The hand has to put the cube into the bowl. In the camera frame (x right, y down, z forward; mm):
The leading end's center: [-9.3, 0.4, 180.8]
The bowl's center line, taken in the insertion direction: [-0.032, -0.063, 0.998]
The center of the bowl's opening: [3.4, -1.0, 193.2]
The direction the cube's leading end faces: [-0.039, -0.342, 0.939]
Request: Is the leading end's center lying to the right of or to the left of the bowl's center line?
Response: left

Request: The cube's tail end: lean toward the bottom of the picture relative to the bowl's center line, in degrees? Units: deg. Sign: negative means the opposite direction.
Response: +16.4

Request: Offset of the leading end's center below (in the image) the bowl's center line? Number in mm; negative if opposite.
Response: +0.6
